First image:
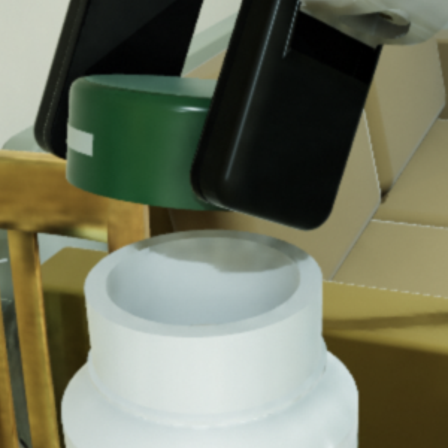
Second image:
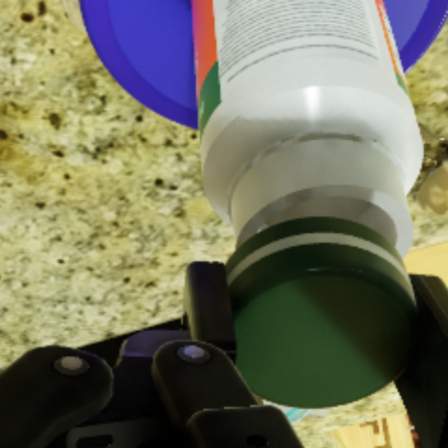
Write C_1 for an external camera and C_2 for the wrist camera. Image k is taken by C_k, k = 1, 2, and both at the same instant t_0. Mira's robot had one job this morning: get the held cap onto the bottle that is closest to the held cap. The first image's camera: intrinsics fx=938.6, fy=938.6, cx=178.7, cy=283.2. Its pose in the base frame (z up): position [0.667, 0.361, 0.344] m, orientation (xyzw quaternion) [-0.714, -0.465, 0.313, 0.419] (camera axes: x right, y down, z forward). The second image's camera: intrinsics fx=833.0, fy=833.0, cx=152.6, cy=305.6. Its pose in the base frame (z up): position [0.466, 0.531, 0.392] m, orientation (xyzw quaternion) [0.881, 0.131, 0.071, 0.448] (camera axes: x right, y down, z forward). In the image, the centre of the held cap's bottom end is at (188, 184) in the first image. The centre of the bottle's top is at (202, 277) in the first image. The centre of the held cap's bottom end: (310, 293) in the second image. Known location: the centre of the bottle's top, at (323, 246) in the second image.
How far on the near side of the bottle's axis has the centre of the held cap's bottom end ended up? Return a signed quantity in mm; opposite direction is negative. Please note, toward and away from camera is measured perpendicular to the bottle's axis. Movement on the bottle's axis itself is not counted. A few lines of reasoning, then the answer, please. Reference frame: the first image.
The first image: leading end at (188, 184), bottle at (202, 277)
The second image: leading end at (310, 293), bottle at (323, 246)
Let g be the gap along the axis, d the offset away from the first image's camera, and s the offset to the right in the first image
s ≈ -1.4 mm
In the first image it looks 14.7 mm out along the axis: 0.89 g + 0.45 d = 14.7
In the second image it looks 9.0 mm out along the axis: 0.78 g - 0.51 d - 0.37 s = 9.0
Solving: g = 14.1 mm, d = 4.9 mm
Final answer: -4.9

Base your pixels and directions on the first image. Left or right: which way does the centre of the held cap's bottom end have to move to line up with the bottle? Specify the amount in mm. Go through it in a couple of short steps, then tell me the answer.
Leading end at (188, 184), bottle at (202, 277)
Gap along the axis ≈ 14.1 mm
Pushed straight on, it lands at (193, 264)
Its miss has a component of 8.7 px left
Scale that way ≈ 6.19 px/mm
Offset = 8.7 / 6.19 = 1.4 mm
Final answer: Right, 1.4 mm

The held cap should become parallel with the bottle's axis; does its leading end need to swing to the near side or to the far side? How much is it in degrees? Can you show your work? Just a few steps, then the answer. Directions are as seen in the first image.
Leading end at (188, 184)
10 mm back along its center line: (193, 120)
If it were straight, that would be at (185, 122)
The difference has a component of 3.5 px to the far side
At about 1.96 px/mm, that's 3.5 / 1.96 = 1.8 mm
Its tail end leans asin(1.8 / 10) = 10° that way, so its leading end points to the near side
Final answer: Far side, 10 deg
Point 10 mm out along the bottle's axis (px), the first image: (199, 219)
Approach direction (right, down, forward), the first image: [0.06, 0.89, 0.45]
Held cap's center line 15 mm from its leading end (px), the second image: (318, 345)
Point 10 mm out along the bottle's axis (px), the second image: (329, 283)
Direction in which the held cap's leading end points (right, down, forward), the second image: [0.05, -0.66, 0.75]
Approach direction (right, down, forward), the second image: [-0.01, -0.81, 0.59]
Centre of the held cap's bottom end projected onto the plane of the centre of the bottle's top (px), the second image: (303, 240)

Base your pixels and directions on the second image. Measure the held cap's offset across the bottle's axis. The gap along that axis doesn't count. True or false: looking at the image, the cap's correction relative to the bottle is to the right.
True

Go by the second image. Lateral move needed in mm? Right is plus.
4.0 mm

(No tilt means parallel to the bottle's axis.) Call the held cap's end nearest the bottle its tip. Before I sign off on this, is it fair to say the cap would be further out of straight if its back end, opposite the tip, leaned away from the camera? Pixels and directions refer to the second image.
No

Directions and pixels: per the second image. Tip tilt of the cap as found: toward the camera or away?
As found, the tip is tilted 13° away from the camera.
